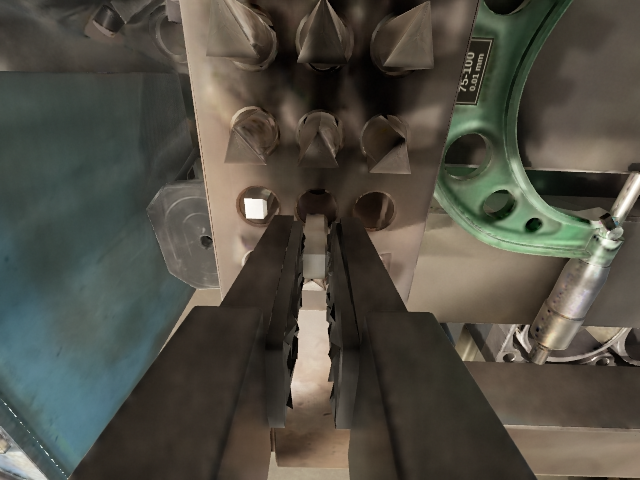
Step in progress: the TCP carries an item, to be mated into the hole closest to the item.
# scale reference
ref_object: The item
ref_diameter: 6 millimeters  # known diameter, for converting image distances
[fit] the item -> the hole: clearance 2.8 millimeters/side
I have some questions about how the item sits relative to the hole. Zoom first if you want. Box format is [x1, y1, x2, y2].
[240, 150, 380, 290]
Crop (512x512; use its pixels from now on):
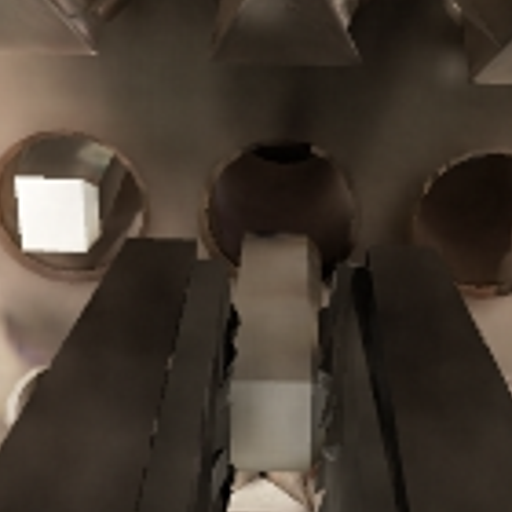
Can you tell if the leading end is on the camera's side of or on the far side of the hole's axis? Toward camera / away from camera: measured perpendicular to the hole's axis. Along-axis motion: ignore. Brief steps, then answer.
Leading end at (281, 267), hole at (279, 218)
Gap along the axis ≈ 0.9 mm
Pushed straight in, it lands at (281, 262)
Its miss has a component of 44.5 px away from the camera
Scale that way ≈ 11.33 px/mm
Offset = 44.5 / 11.33 = 3.9 mm
=> Far side
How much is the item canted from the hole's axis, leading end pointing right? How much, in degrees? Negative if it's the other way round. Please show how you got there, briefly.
Leading end at (281, 267)
20 mm back along its center line: (278, 377)
If it were straight, that would be at (275, 400)
The difference has a component of 1.0 px right
At about 15.47 px/mm, that's 1.0 / 15.47 = 0.1 mm
Its tail end leans asin(0.1 / 20) = 0° that way
=> 0
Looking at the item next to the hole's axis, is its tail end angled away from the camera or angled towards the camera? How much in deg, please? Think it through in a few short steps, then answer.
If it were straight, the item would be seen about 26° from end-on
It's seen about 21° from end-on
Its tail end leans 26 - 21 = 5° towards the camera, so its leading end points away from the camera
=> Towards, 5°
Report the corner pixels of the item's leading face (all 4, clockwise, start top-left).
(244, 231), (319, 232), (317, 302), (244, 301)
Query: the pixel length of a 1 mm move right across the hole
12.5
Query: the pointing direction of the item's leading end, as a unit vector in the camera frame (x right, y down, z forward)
[0.00, -0.40, 0.91]
